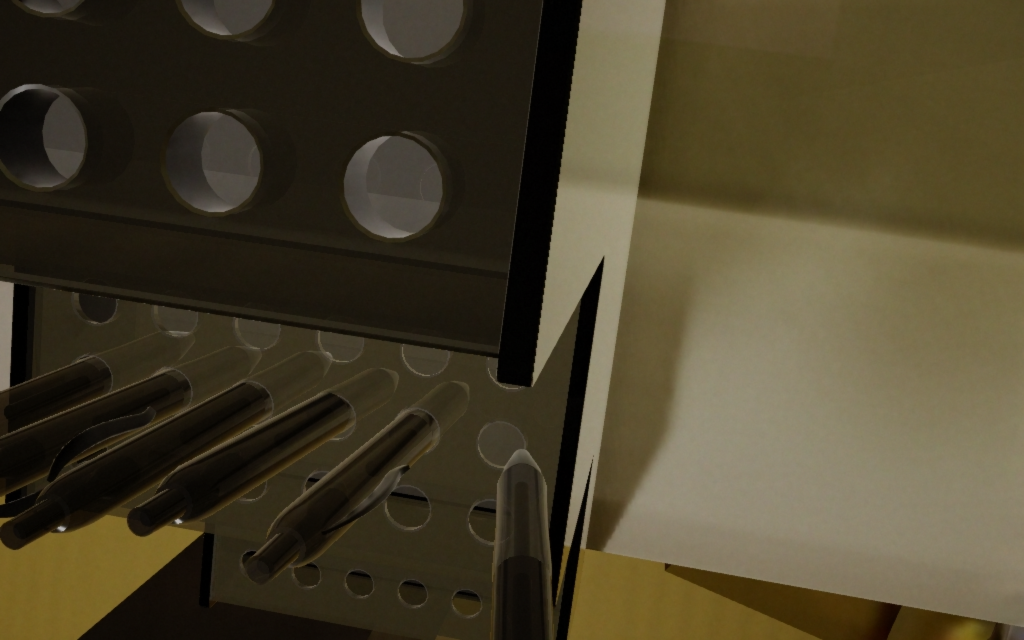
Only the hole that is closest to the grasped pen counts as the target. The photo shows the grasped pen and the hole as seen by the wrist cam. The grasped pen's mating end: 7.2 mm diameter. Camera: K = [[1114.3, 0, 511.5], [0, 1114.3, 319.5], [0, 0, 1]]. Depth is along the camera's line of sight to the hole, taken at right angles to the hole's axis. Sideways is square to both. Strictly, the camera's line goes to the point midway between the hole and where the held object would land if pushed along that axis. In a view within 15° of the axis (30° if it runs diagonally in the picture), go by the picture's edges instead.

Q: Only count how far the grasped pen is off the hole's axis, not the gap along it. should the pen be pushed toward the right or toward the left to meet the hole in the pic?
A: toward the left

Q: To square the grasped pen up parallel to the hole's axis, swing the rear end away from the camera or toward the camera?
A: toward

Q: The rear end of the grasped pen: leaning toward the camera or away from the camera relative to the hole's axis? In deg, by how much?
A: away, 4°

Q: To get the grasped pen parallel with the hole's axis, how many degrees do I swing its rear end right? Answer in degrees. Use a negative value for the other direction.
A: -10

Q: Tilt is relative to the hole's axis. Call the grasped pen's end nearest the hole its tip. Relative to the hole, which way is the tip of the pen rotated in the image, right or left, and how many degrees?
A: Left, 10 degrees
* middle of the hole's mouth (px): [500, 445]
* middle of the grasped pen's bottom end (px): [521, 454]
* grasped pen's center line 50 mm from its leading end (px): [521, 567]
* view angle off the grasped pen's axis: 24°
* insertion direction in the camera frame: [0.14, -0.16, 0.98]
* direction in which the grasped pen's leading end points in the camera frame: [0.01, -0.30, 0.95]
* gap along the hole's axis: 6 mm
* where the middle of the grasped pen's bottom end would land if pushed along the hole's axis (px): [525, 447]
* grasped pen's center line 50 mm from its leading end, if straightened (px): [486, 530]
